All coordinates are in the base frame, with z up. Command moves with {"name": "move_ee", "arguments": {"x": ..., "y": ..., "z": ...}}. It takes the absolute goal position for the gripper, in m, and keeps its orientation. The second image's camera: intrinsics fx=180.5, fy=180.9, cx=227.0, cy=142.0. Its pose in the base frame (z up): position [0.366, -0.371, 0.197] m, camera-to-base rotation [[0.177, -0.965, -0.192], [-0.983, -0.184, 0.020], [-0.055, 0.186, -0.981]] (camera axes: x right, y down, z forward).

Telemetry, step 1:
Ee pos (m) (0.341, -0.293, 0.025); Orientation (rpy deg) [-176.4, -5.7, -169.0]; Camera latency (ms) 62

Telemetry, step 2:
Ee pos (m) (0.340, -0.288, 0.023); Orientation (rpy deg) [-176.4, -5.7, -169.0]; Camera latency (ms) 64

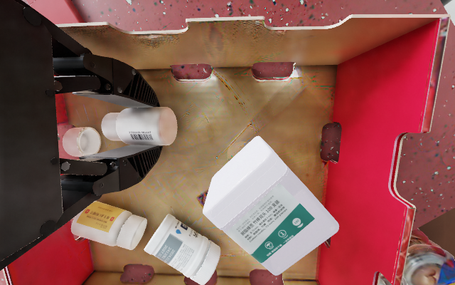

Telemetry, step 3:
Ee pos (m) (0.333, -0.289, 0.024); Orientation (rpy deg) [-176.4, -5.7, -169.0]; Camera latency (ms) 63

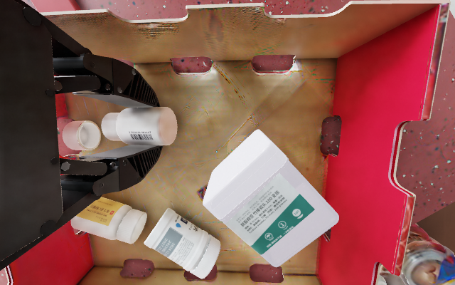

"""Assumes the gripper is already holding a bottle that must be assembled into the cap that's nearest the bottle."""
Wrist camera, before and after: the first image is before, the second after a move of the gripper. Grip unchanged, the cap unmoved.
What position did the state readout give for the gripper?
(0.333, -0.289, 0.024)
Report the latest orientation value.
[-176.4, -5.7, -169.0]
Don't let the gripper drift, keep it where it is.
{"name": "move_ee", "arguments": {"x": 0.333, "y": -0.289, "z": 0.024}}
